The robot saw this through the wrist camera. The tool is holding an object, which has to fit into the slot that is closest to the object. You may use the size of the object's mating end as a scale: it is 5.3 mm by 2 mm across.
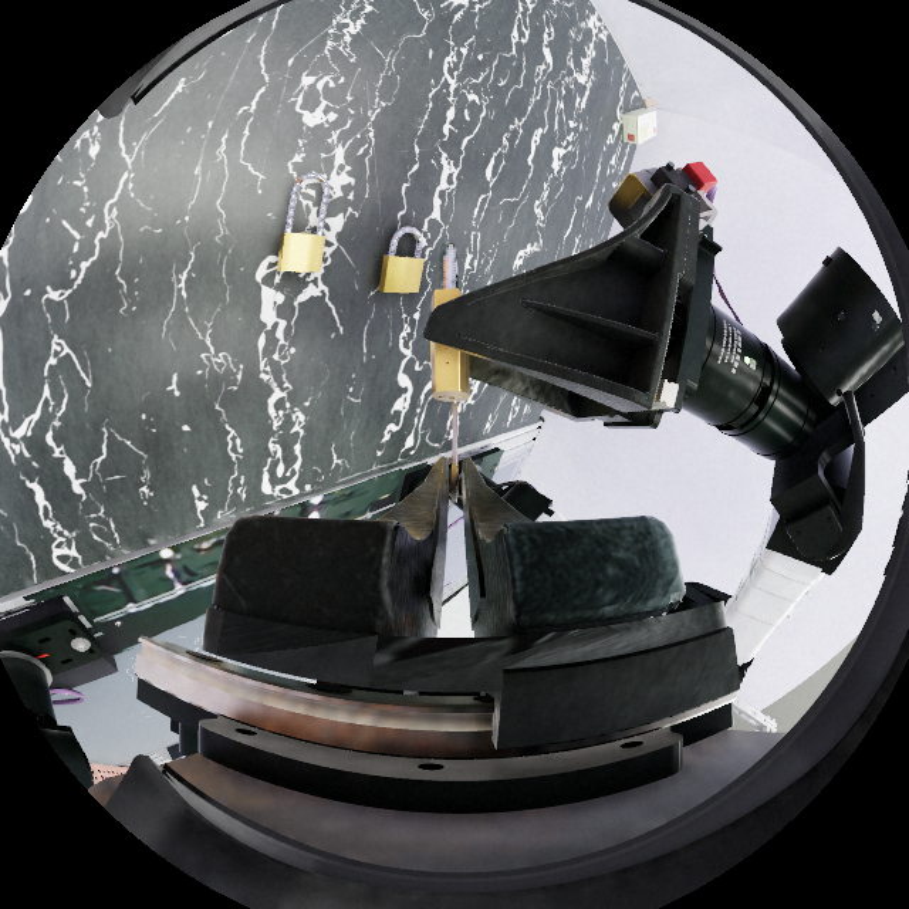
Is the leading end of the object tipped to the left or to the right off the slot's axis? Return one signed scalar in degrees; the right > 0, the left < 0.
1
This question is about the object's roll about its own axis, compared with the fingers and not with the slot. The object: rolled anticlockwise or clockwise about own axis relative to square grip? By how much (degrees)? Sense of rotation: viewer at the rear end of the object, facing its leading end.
Unclear from this view: probably between 23° clockwise and 30° anticlockwise. I'd look again from closer, or from another side.
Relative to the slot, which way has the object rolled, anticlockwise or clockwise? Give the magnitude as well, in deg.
Unclear from this view: somewhere between 18° clockwise and 35° anticlockwise. A closer look or another angle would help.
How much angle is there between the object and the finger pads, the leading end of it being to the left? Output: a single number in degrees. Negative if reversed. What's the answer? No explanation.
-1
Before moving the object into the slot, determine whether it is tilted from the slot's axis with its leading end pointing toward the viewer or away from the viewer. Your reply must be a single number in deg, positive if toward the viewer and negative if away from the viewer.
-4
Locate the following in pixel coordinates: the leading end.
(454, 402)
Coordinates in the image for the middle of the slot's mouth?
(451, 397)
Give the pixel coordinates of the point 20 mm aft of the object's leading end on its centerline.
(454, 450)
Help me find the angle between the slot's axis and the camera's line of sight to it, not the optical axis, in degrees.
85°
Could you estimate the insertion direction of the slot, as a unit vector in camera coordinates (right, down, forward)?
[-0.01, -1.00, -0.09]
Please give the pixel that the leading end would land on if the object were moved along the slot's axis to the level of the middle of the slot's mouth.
(454, 397)
